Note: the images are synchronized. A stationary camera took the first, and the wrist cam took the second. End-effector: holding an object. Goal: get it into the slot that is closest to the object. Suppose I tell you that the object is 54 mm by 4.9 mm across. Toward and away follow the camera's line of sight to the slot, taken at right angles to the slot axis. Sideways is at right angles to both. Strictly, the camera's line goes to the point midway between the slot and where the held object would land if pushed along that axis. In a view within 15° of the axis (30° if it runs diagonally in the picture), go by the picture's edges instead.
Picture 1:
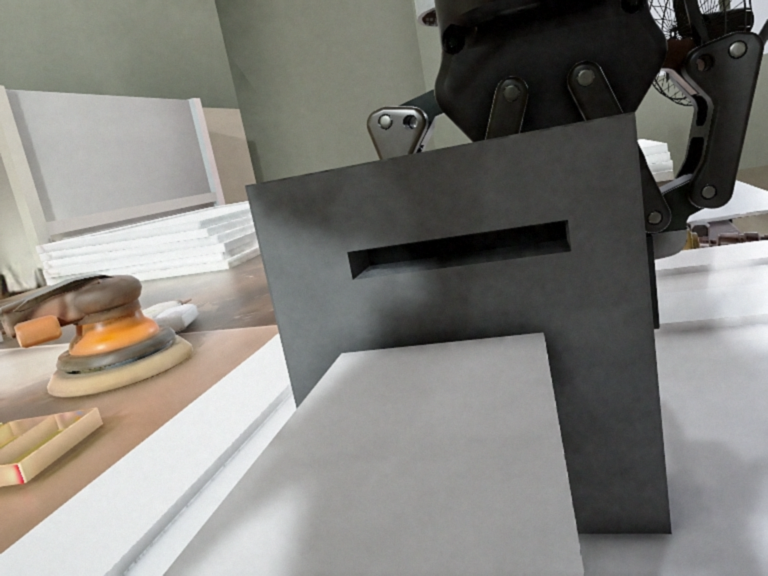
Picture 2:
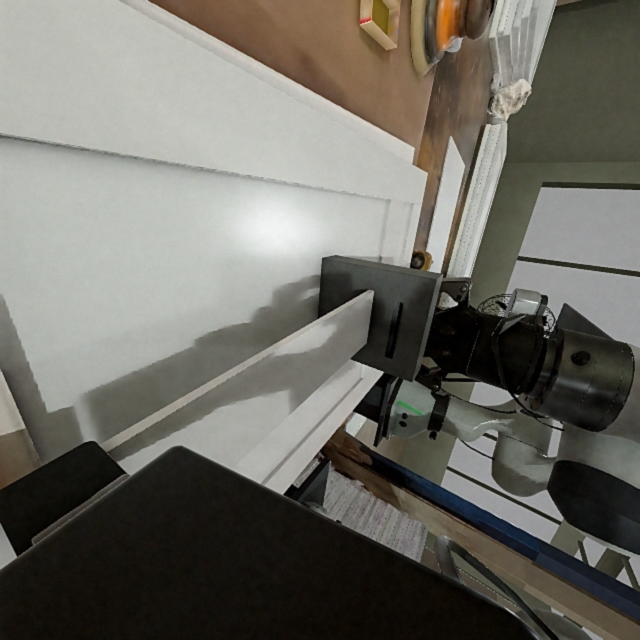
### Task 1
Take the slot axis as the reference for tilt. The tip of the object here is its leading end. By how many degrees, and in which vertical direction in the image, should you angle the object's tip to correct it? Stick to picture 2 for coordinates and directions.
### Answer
1.7° down

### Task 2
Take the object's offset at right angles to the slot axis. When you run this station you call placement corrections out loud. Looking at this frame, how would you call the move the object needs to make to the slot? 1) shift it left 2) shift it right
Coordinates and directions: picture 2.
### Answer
2

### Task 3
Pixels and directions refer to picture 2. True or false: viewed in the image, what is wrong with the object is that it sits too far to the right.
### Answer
False

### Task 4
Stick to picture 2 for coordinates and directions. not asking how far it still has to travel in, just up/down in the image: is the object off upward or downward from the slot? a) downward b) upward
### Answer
b
